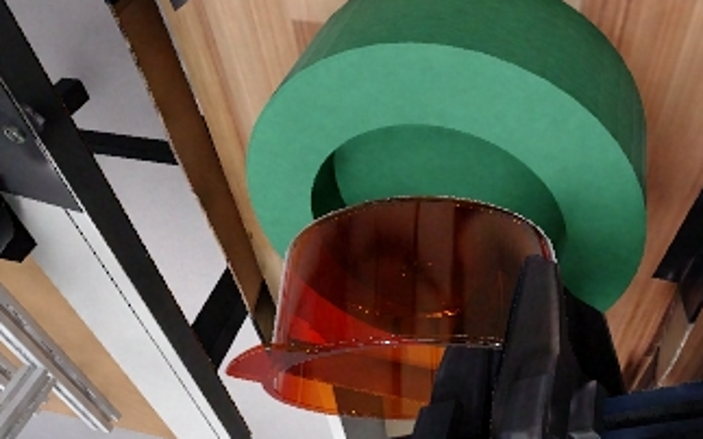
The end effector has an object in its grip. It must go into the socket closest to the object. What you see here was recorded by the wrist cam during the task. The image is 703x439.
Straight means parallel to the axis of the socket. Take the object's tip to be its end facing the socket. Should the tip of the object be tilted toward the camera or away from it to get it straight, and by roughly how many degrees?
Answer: Away from the camera, 13°
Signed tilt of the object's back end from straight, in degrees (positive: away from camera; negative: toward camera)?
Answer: +13°
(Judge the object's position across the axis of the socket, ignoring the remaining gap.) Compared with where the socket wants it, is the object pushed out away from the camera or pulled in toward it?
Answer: Pulled in
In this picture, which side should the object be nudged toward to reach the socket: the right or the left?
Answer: It should be nudged toward the right.
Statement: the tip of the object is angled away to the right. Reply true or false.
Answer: false
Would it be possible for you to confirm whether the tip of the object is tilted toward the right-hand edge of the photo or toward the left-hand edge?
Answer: It is tilted toward the left-hand edge.
